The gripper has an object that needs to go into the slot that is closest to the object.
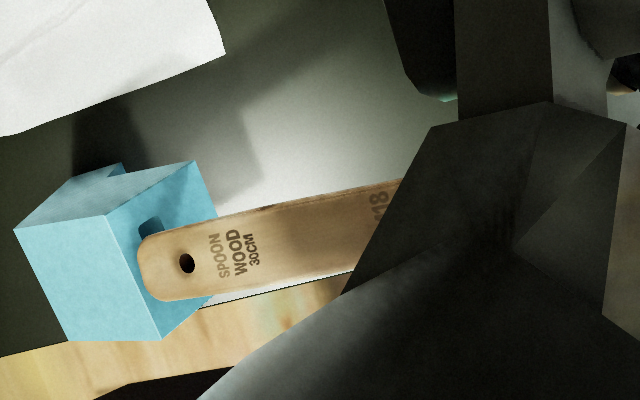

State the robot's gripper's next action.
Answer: Tilt the object's rear end 5° toward the bottom of the picture, pivoting on its leading end. Roll it 14° anticlockwise, as seen from its rear end. Move the object 4.6 mm toward the top of the picture and 8.8 mm away from the viewer. Then push it straight in.
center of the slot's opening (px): (162, 254)
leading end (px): (146, 270)
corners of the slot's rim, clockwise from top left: (136, 227), (157, 213), (186, 279), (166, 294)
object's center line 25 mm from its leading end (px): (203, 258)
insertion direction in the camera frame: [-0.80, 0.11, 0.59]
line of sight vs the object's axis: 42°
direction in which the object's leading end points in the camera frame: [-0.81, 0.19, 0.56]
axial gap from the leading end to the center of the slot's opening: 2.1 mm
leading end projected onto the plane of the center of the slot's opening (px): (142, 270)
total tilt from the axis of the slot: 5°
